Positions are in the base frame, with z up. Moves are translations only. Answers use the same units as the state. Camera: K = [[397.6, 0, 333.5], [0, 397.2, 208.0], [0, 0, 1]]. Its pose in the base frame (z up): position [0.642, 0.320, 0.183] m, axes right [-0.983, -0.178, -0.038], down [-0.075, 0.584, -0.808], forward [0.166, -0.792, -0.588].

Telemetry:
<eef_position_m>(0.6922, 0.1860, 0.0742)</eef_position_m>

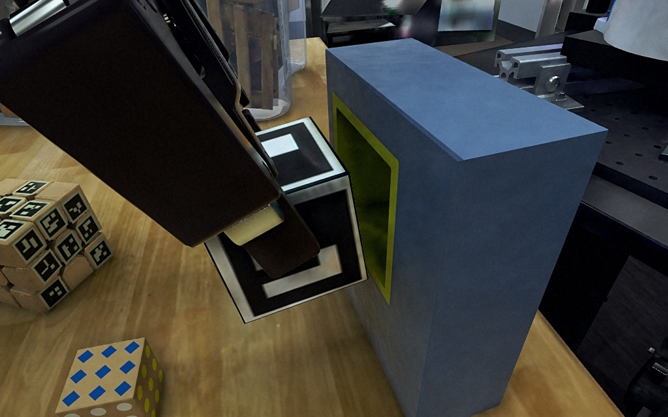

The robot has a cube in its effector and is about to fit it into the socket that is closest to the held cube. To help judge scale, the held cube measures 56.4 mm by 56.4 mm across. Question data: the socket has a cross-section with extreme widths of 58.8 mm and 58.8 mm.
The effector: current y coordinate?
0.1860
